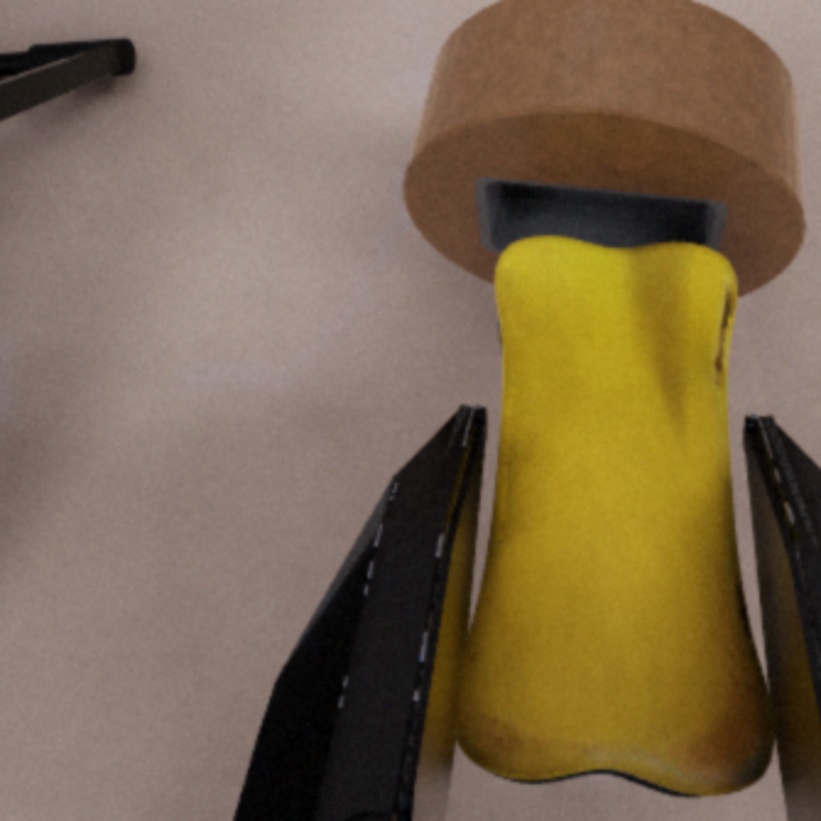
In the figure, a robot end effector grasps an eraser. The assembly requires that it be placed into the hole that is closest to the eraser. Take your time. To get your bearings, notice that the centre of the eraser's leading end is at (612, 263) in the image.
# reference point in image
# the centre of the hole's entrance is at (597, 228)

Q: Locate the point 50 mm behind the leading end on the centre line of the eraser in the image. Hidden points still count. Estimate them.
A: (609, 623)
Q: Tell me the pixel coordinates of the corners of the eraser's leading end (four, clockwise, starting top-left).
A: (513, 227), (718, 236), (701, 296), (518, 287)
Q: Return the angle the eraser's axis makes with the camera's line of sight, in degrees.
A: 64°
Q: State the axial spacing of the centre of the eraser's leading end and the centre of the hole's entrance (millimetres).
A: 8.0 mm
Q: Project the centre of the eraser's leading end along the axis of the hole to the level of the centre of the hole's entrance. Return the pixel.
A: (615, 220)
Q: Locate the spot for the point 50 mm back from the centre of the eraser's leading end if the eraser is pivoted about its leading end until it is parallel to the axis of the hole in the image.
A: (580, 619)
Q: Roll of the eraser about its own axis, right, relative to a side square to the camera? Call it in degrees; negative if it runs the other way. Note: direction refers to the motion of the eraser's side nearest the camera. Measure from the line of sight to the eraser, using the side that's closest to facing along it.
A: 2
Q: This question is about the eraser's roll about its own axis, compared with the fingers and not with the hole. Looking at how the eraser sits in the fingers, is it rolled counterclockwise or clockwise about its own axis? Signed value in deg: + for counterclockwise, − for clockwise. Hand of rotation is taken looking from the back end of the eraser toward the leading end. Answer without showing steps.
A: -1
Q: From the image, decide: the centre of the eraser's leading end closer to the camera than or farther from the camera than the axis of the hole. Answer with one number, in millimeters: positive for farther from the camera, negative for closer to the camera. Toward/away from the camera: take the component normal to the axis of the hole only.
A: -3.4
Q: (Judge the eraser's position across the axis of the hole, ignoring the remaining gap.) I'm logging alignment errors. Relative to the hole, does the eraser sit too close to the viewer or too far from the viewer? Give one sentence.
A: It sits too close to the viewer.
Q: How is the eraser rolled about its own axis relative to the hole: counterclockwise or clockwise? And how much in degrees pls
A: Clockwise, 1°
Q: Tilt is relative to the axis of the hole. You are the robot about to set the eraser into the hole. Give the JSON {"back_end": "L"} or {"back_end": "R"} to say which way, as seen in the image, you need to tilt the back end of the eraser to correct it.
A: {"back_end": "L"}
